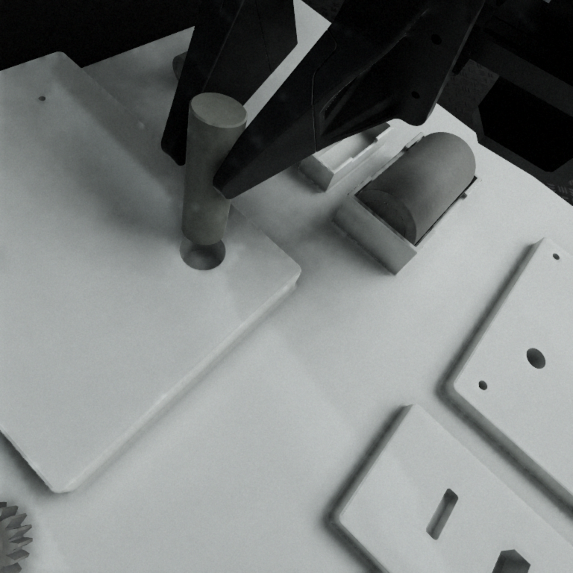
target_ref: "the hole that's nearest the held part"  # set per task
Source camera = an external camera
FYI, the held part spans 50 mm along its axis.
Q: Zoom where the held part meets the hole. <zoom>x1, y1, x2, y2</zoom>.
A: <zoom>50, 50, 330, 330</zoom>
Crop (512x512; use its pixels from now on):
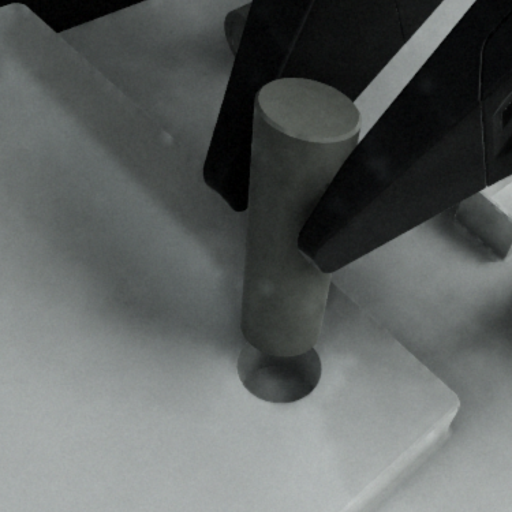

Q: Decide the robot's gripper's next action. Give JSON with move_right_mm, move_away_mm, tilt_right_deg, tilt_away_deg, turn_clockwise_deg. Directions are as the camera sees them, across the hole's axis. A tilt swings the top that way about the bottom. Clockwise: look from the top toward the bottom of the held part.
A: {"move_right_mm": 0.2, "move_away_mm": -7.5, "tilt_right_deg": -3, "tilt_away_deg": -8, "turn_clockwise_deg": 0}

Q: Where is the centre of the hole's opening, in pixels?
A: [279, 366]

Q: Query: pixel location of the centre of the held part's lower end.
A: [280, 328]

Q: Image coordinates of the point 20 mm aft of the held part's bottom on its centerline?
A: [290, 255]

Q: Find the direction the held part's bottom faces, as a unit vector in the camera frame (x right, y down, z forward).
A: [-0.26, 0.56, 0.79]

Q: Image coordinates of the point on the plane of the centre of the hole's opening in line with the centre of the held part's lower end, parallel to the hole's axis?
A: [280, 336]

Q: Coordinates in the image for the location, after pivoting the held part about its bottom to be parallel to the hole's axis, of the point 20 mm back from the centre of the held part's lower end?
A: [284, 266]
